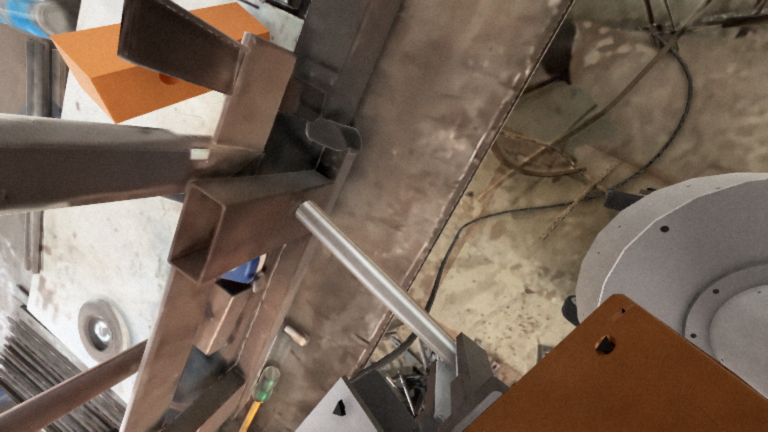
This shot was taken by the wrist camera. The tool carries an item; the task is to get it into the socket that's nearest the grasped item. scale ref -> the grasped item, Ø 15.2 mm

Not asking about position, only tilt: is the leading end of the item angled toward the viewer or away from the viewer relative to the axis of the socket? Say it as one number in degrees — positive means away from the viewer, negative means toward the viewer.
11
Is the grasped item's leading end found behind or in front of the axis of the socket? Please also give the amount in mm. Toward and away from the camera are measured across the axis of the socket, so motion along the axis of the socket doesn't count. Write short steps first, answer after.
Leading end at (304, 208), socket at (171, 74)
Gap along the axis ≈ 140.1 mm
Pushed straight in, it lands at (174, 81)
Its miss has a component of 7.5 px away from the viewer
Scale that way ≈ 1.28 px/mm
Offset = 7.5 / 1.28 = 5.9 mm
Answer: 5.9 mm behind
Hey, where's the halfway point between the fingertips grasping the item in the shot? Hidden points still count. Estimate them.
(457, 358)
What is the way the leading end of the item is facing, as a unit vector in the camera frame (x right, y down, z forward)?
[-0.71, -0.62, 0.33]
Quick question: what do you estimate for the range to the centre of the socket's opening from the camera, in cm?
28.9 cm
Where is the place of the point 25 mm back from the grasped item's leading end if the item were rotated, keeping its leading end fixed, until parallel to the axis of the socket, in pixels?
(329, 233)
